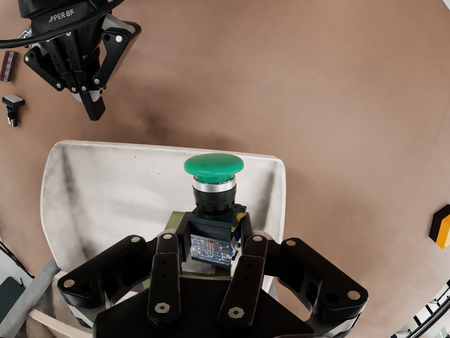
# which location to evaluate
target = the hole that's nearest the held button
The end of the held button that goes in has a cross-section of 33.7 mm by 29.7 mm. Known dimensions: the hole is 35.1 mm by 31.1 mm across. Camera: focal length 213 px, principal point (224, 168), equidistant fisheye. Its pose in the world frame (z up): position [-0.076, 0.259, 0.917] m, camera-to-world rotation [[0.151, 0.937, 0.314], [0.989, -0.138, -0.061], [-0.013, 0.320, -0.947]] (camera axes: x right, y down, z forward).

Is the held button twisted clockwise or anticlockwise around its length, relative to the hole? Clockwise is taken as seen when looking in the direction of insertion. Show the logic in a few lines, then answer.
Across its leading end, its midline runs from (199, 249) to (236, 256)
Matched to the hole, that would run from (197, 252) to (237, 253)
So it's rolled about 17° clockwise
So: clockwise

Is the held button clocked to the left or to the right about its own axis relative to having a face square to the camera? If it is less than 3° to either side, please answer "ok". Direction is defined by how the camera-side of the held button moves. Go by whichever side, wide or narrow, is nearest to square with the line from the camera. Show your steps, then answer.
Across its leading end, its midline runs from (199, 249) to (236, 256)
Square to the camera, that would run from (197, 253) to (237, 252)
So it's rolled about 22° to the left
So: left

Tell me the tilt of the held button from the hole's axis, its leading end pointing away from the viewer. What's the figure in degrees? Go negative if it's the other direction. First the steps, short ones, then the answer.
If it were straight, the held button would be seen about 49° from end-on
It's seen about 50° from end-on
Its tail end leans 50 - 49 = 1° away from the viewer, so its leading end points toward the viewer
So: -1

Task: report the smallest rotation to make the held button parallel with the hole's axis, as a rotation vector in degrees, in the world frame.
[0, 1, -5]

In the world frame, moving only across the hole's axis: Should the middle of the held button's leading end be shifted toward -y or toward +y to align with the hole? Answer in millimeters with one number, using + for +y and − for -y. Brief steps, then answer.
Move to the right ≈ -21.4 mm, along [0.22, 0.97, -0.08]
Move away from the viewer ≈ 1.2 mm, along [-0.02, -0.08, -1.00]
y: -21.4 × 0.97 + 1.2 × -0.08 = -20.9 mm
So: -20.9

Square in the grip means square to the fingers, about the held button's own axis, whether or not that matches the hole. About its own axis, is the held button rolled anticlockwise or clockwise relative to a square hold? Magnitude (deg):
clockwise, 17°

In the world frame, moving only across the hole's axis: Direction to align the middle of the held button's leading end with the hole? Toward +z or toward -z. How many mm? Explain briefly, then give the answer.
Move to the right ≈ -21.4 mm, along [0.22, 0.97, -0.08]
Move away from the viewer ≈ 1.2 mm, along [-0.02, -0.08, -1.00]
z: -21.4 × -0.08 + 1.2 × -1.0 = 0.5 mm
So: +z, 0.5 mm
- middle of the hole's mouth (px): (191, 255)
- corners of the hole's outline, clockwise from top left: (174, 242), (213, 246), (210, 271), (165, 265)
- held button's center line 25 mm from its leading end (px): (216, 227)
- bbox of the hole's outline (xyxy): [165, 242, 213, 271]
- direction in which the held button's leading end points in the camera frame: [0.02, 0.95, 0.30]
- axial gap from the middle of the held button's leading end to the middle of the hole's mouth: 5.4 mm
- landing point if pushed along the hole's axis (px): (217, 257)
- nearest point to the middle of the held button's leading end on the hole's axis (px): (191, 251)
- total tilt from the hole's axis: 5°
